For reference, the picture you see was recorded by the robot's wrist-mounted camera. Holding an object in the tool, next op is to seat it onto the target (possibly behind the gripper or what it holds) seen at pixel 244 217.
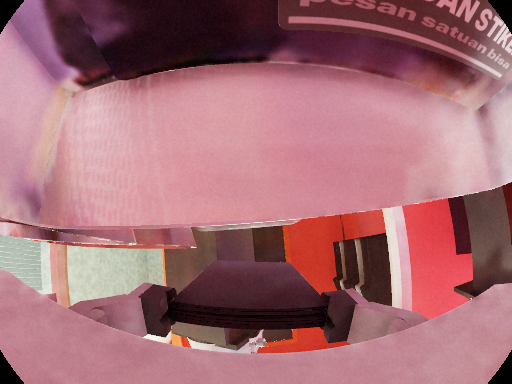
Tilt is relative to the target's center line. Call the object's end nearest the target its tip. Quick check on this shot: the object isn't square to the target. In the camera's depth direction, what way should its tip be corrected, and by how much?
Away from the camera, 8°
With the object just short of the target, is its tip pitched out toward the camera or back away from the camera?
Out toward the camera
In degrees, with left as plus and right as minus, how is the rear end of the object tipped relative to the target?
+6°
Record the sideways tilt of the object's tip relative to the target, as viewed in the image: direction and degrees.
Right, 6°
